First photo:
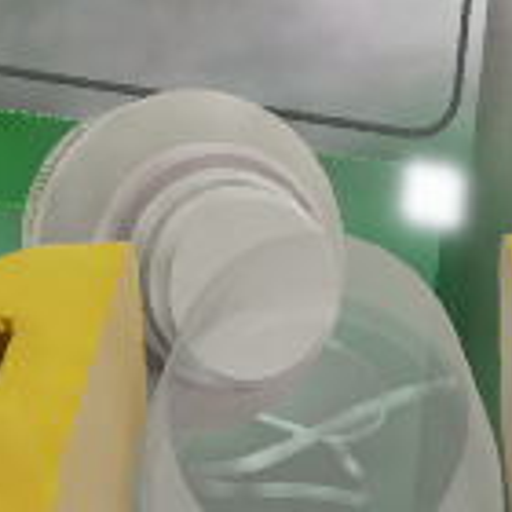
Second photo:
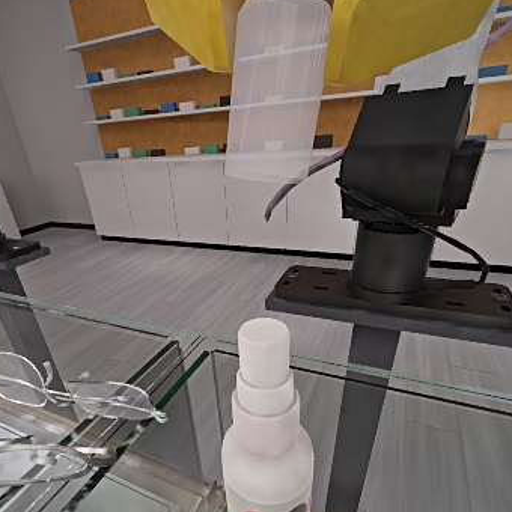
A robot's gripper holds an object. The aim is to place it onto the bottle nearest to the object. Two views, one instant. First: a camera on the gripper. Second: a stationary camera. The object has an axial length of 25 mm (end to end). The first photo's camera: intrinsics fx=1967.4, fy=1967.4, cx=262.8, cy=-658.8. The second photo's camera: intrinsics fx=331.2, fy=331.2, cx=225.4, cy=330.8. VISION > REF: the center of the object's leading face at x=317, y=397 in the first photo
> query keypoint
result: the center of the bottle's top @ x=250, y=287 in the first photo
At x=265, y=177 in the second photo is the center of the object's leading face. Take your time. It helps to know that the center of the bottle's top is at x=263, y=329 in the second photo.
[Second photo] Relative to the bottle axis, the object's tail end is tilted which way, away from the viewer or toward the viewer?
away
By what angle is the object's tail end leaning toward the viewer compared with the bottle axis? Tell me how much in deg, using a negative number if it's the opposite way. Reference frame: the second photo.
-2
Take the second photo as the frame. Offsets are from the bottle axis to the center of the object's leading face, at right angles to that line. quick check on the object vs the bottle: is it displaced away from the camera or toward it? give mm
away from the camera, 3.6 mm
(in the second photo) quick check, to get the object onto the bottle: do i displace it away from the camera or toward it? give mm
toward the camera, 3.6 mm
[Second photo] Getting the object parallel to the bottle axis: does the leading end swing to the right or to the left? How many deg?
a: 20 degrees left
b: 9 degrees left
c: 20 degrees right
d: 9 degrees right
d
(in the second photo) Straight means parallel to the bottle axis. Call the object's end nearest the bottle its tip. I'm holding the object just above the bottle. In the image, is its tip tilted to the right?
No
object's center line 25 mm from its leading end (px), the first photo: x=316, y=502
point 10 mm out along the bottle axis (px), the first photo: x=266, y=296
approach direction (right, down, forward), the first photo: [-0.11, 0.38, 0.92]
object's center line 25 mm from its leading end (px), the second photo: x=287, y=8
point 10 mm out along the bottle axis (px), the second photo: x=263, y=291
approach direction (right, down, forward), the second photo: [0.07, 0.85, 0.52]
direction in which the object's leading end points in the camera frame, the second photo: [-0.08, 0.86, 0.51]
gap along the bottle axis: 33.4 mm
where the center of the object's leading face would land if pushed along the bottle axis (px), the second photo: x=266, y=321
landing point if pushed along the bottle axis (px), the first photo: x=251, y=346
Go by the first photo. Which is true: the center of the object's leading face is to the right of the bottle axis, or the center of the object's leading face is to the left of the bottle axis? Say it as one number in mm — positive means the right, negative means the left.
+0.1
